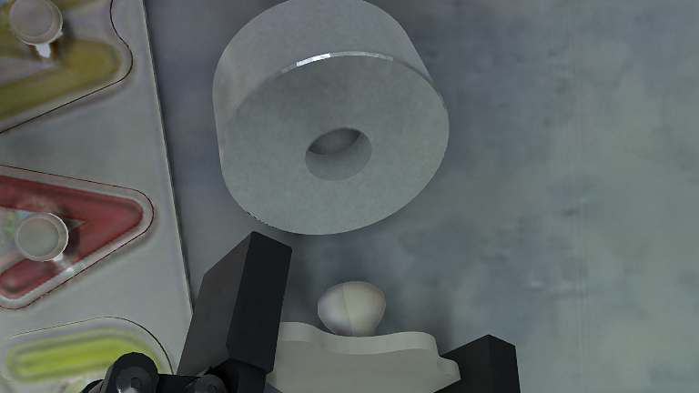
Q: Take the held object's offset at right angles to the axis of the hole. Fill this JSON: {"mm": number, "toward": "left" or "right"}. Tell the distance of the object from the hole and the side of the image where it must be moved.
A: {"mm": 5.8, "toward": "right"}
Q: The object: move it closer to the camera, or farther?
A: Closer
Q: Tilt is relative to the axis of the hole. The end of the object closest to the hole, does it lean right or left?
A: It leans right.
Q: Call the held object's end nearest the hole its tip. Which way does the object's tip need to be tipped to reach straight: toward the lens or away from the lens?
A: Away from the lens, by 11°.
